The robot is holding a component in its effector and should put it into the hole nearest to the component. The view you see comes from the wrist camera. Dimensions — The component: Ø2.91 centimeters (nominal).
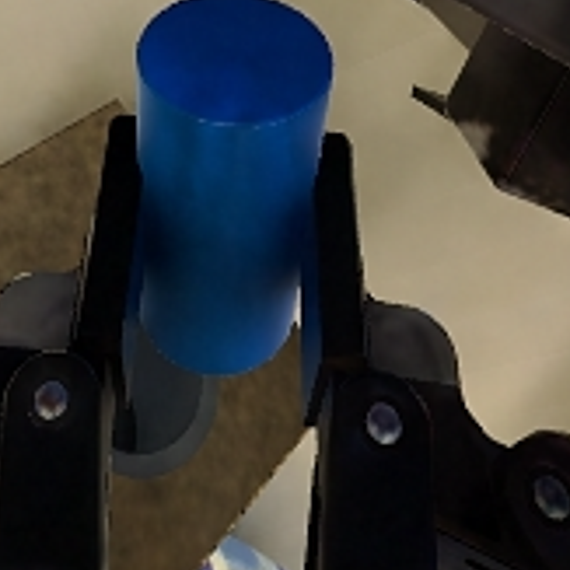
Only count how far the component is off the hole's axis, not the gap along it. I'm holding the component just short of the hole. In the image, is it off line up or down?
down
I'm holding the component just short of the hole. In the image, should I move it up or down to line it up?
up
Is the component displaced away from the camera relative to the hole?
Yes
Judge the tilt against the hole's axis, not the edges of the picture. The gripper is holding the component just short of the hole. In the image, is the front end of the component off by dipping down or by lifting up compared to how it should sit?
down
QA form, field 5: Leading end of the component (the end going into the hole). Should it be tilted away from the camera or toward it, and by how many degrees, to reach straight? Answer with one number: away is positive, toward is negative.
-10°
